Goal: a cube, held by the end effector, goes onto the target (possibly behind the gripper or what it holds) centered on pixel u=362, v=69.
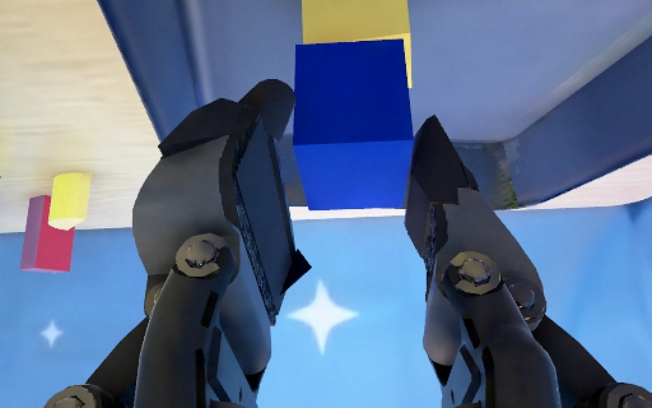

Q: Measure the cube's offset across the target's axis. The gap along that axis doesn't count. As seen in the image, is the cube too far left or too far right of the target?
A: Too far left
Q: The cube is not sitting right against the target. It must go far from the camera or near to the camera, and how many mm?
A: Near to the camera, by 1.9 mm.
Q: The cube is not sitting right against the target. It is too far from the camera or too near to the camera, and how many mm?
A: Too far from the camera, by 1.9 mm.
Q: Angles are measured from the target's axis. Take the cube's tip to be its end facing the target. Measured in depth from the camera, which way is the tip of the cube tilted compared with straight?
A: Away from the camera
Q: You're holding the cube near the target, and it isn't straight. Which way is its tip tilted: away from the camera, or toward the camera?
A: away
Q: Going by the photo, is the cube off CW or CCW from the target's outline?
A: It's off 7° CW.
